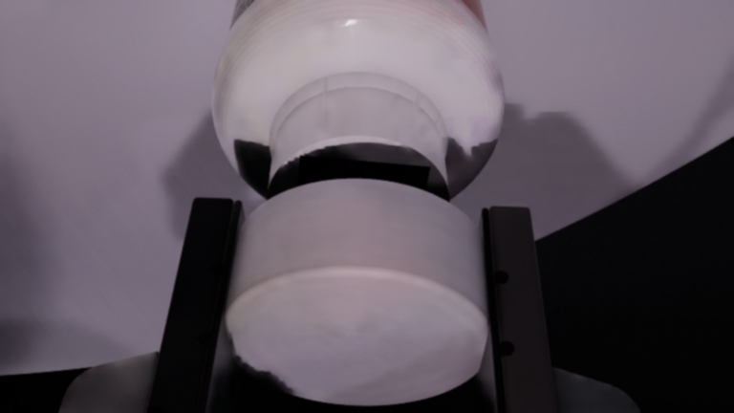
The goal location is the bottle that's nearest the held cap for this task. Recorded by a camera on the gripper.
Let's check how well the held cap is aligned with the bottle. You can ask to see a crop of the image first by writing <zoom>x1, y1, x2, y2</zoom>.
<zoom>150, 0, 540, 390</zoom>
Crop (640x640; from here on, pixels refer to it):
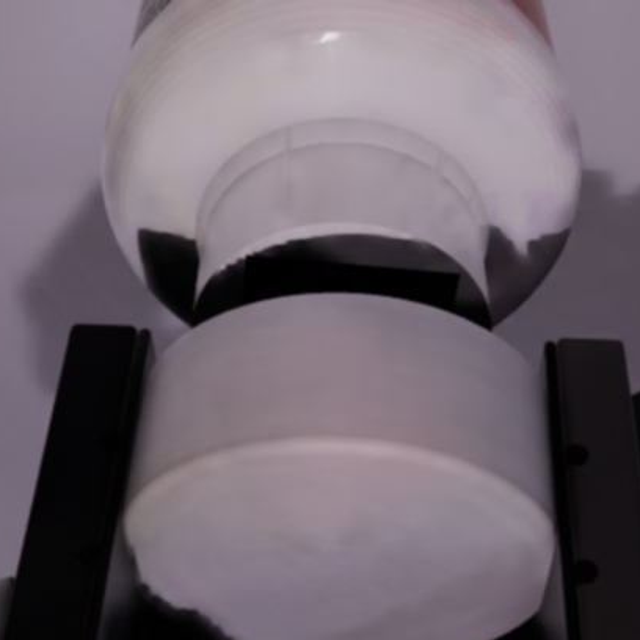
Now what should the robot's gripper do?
Swing the held cap's rear end 2° right and 6° closer to the camera, pivoting on its leading end. Then slide it straight on.
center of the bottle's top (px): (341, 339)
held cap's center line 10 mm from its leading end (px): (341, 519)
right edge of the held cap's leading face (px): (550, 435)
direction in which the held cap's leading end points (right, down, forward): [0.04, -0.77, 0.64]
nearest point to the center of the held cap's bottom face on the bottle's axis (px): (341, 428)
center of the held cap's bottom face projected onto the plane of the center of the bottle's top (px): (345, 340)
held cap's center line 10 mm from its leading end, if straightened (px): (346, 512)
